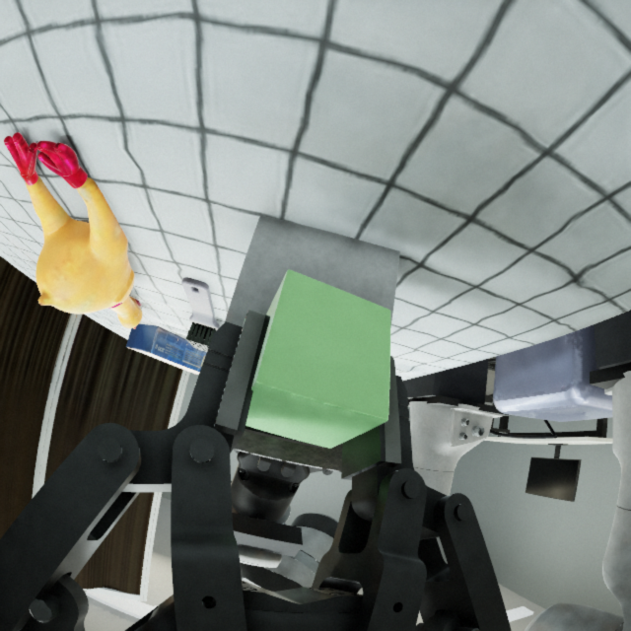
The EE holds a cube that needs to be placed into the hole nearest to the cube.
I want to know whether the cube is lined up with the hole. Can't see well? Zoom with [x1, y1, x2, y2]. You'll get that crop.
[160, 310, 390, 540]
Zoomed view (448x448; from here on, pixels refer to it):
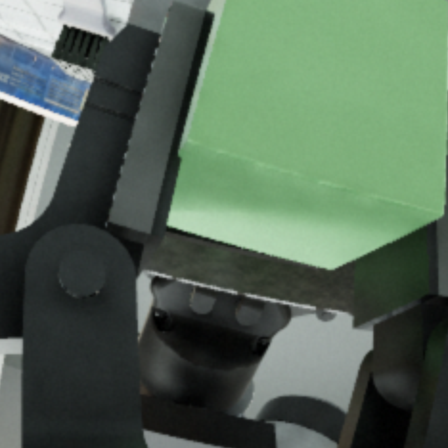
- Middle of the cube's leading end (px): (258, 152)
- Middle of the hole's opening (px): (253, 160)
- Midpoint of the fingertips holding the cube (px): (294, 106)
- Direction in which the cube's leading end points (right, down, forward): [-0.37, 0.54, 0.76]
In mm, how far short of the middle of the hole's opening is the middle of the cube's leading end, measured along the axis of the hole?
Unclear when looking along the axis: about 12 to 26 mm. A look from the side would help.
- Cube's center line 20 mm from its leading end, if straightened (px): (267, 141)
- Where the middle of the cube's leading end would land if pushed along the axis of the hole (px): (252, 159)
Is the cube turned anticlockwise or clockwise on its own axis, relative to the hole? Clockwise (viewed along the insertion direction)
Clockwise
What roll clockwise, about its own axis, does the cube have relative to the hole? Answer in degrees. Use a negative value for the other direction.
2
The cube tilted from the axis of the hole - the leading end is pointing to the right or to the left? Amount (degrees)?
15 deg left
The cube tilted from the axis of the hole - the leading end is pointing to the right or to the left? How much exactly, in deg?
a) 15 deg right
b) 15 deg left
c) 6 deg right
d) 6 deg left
b
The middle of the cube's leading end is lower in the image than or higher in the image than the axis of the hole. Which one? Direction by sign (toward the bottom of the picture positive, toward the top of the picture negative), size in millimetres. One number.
-0.2
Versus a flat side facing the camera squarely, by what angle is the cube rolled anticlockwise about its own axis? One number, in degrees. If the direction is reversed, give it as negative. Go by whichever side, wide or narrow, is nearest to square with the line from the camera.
27
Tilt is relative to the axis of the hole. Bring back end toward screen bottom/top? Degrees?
Toward screen bottom, 17°
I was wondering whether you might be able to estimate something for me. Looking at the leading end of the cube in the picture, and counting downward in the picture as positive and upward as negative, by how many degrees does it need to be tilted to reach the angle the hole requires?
-17°
